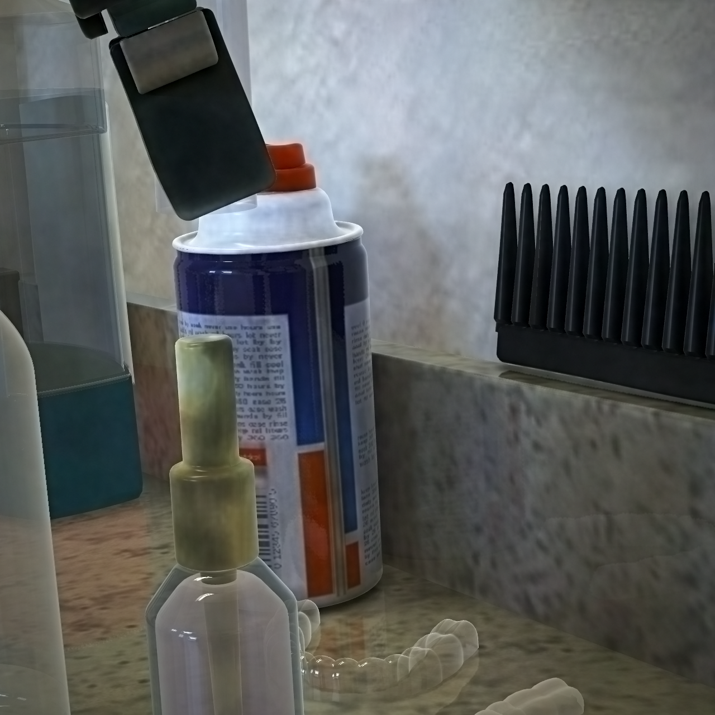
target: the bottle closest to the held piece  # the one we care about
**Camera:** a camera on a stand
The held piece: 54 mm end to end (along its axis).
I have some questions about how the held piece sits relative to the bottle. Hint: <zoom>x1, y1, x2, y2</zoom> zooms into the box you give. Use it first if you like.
<zoom>70, 140, 290, 360</zoom>
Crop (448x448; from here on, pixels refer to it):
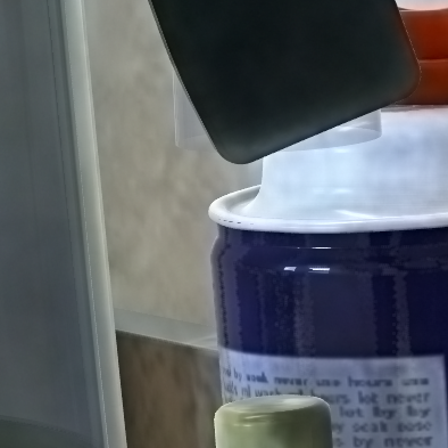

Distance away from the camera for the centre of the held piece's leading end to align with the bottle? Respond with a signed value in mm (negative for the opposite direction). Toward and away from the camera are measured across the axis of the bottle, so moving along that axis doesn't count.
-3.3

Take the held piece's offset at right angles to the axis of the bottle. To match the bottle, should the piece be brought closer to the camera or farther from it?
Closer

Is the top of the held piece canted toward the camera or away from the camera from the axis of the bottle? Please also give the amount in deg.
0.5 degrees toward

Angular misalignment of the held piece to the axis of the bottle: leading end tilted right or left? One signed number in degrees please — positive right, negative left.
-0.9
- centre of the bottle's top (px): [271, 403]
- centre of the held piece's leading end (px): [279, 139]
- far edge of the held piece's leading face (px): [277, 127]
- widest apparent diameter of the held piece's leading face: 206 px
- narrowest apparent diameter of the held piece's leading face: 24 px
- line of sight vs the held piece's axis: 83.4 degrees
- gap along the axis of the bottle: 26.7 mm
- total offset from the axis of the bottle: 4.3 mm
